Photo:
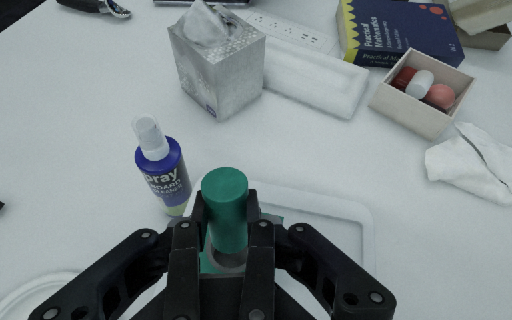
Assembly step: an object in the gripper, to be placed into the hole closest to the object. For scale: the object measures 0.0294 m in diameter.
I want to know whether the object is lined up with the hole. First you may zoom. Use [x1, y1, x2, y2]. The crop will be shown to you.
[160, 150, 310, 300]
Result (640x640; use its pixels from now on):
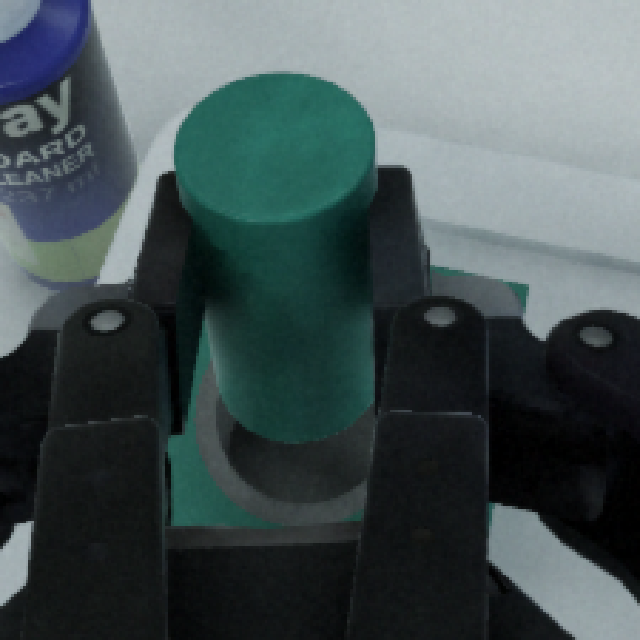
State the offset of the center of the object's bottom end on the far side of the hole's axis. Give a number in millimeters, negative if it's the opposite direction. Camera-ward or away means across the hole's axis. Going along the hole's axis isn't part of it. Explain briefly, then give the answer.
Leading end at [300, 368], hole at [306, 410]
Gap along the axis ≈ 23.8 mm
Pushed straight in, it lands at [304, 407]
Its miss has a component of 2.9 px away from the camera
Scale that way ≈ 5.16 px/mm
Offset = 2.9 / 5.16 = 0.6 mm
So: 0.6
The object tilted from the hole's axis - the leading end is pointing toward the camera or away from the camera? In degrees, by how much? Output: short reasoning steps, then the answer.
Leading end at [300, 368]
50 mm back along its center line: [280, 185]
If it were straight, that would be at [288, 257]
The difference has a component of 77.3 px away from the camera
At about 6.26 px/mm, that's 77.3 / 6.26 = 12.3 mm
Its tail end leans asin(12.3 / 50) = 14° that way, so its leading end points toward the camera
So: toward, 14°
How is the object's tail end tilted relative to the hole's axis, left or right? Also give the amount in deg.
0°
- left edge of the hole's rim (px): [216, 422]
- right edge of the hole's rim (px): [395, 397]
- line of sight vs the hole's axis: 16°
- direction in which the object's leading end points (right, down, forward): [0.00, 0.73, 0.69]
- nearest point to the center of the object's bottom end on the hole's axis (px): [302, 371]
